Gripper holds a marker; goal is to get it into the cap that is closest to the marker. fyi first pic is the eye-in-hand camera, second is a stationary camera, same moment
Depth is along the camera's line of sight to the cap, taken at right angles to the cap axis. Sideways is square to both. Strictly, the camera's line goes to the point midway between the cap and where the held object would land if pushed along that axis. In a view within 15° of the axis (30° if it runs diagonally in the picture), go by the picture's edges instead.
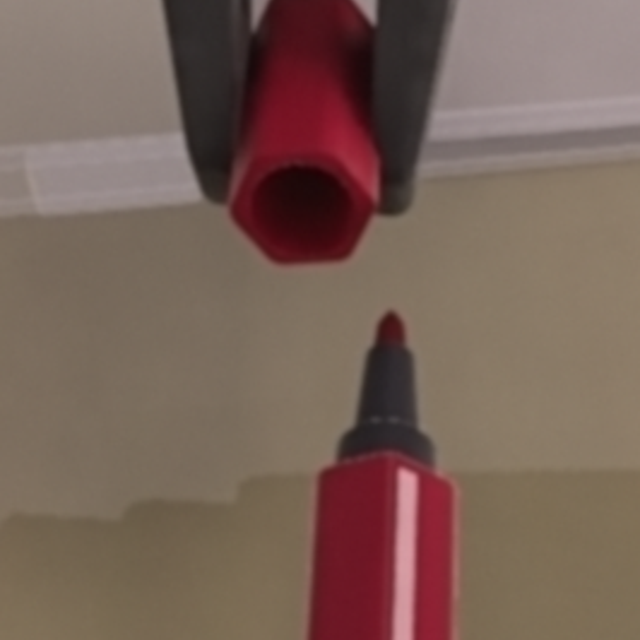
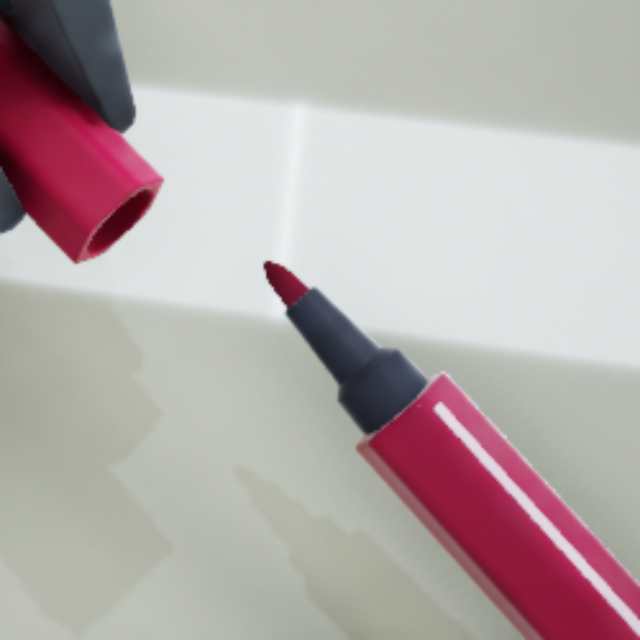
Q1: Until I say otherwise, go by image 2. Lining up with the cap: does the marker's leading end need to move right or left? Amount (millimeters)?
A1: 6.9 mm left
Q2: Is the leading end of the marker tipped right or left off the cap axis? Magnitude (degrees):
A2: 3 deg right
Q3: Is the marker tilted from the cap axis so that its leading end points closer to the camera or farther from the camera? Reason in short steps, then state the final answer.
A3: If it were straight, the marker would be seen about 80° from end-on
It's seen about 91° from end-on
Its back end leans 91 - 80 = 11° farther from the camera, so its leading end points closer to the camera
Answer: Closer
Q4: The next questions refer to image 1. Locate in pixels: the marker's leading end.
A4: (391, 310)
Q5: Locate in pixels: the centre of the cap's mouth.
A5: (302, 211)
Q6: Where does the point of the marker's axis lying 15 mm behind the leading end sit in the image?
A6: (385, 469)
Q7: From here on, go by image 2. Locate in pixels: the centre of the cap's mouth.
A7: (120, 221)
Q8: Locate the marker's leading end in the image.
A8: (264, 261)
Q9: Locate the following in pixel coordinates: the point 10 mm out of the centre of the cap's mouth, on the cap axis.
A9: (195, 298)
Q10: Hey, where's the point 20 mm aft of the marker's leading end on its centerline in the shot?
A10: (417, 430)
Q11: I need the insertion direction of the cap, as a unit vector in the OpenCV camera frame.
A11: [-0.65, -0.66, 0.37]
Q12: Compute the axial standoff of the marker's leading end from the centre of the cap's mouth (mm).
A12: 11.6
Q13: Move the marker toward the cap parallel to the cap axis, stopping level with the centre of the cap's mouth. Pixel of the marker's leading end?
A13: (176, 173)
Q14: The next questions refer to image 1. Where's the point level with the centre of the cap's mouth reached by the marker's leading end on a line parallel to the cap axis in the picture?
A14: (394, 221)
